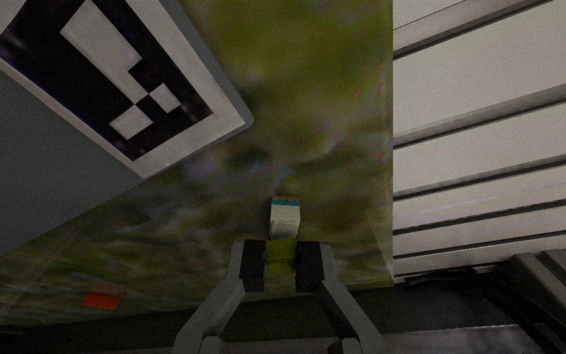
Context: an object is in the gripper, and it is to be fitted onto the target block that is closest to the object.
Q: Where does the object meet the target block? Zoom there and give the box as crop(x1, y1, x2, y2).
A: crop(230, 190, 330, 290)
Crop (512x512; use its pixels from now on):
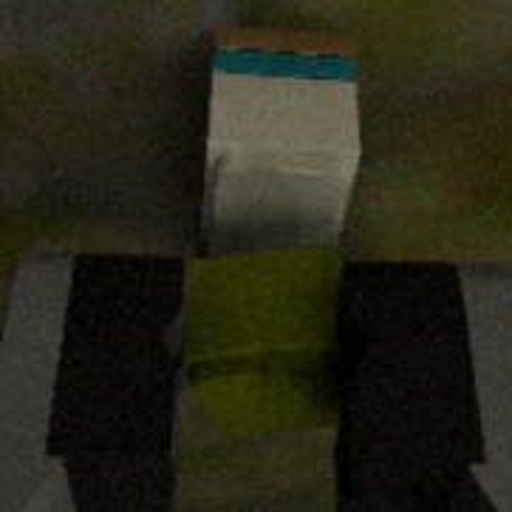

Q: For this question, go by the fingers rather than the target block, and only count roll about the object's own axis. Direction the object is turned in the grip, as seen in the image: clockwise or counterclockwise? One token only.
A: counterclockwise

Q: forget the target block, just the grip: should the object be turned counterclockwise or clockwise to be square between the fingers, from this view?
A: clockwise

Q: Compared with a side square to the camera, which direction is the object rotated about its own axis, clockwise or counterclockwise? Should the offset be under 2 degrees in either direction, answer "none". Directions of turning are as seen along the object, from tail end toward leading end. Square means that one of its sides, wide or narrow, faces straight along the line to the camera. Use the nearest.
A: Counterclockwise

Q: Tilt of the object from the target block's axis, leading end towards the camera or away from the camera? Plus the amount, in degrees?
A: Towards, 2 degrees

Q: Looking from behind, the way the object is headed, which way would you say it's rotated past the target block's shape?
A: Counterclockwise.

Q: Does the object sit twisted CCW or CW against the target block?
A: It sits twisted 20° CCW.
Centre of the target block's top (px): (272, 230)
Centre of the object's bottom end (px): (273, 289)
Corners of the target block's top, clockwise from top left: (215, 165), (350, 175), (322, 286), (203, 278)
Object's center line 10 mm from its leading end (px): (273, 389)
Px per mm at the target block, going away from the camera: 5.2
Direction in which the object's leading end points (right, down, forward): [0.00, -0.69, 0.73]
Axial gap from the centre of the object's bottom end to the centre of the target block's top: 7.0 mm
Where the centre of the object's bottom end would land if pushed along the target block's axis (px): (274, 229)
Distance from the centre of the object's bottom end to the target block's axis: 0.3 mm
